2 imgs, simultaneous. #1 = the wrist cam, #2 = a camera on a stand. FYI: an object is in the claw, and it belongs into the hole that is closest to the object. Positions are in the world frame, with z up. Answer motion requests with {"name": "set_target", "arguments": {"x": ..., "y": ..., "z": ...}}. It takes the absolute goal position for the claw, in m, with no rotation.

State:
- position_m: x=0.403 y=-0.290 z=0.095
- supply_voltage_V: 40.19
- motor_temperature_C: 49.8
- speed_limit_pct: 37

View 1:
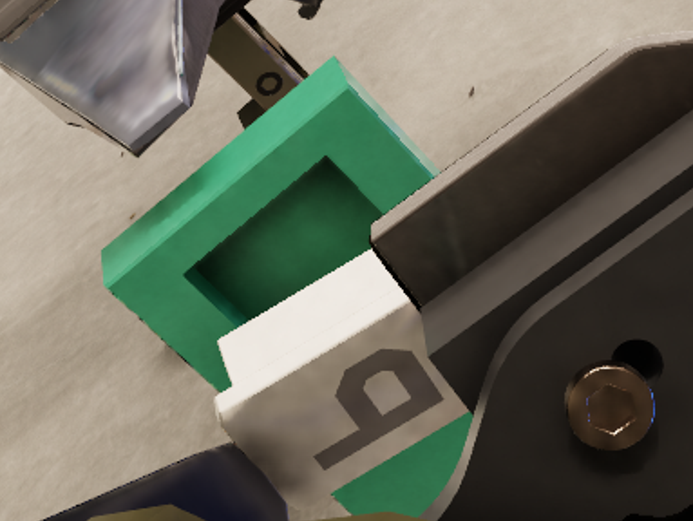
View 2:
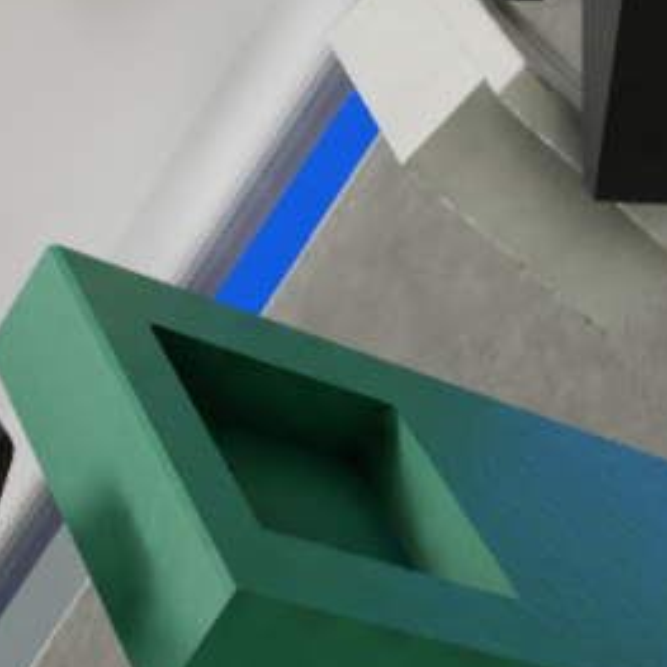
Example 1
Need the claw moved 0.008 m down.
{"name": "set_target", "arguments": {"x": 0.403, "y": -0.290, "z": 0.087}}
